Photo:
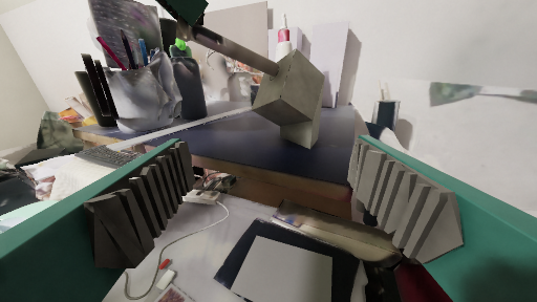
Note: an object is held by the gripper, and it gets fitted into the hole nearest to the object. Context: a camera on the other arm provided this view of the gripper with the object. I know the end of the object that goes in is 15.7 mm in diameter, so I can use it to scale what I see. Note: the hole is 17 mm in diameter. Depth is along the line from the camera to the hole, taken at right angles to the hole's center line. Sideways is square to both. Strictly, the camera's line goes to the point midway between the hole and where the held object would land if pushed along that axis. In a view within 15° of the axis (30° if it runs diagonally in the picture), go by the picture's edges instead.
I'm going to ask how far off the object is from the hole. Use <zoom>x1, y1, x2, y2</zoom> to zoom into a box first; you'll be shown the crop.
<zoom>200, 0, 310, 110</zoom>
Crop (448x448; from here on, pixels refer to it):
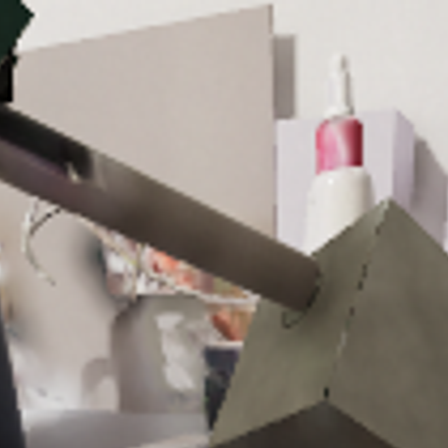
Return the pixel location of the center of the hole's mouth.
(300, 299)
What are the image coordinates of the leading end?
(304, 285)
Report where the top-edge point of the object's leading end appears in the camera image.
(315, 258)
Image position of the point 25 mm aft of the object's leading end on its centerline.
(230, 250)
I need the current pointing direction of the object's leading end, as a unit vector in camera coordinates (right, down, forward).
[0.86, 0.16, 0.48]
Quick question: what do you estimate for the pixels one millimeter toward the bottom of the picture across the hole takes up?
3.4
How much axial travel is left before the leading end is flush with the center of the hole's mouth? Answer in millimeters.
4.4 mm
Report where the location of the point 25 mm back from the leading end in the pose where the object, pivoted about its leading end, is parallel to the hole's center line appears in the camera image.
(237, 232)
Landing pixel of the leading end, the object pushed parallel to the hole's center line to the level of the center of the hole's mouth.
(315, 293)
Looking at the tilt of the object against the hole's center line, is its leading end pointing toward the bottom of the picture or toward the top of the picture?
Up
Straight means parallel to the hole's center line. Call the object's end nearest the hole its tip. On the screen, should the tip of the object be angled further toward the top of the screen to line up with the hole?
No
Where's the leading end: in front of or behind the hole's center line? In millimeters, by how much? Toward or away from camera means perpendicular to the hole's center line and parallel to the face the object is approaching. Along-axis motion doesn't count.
Can't tell exactly from this view: probably between 18.0 mm in front and 2.0 mm in front. A closer look or another angle would help.
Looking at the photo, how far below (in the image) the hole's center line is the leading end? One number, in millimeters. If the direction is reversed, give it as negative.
-3.8
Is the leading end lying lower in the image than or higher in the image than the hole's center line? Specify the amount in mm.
3.8 mm higher
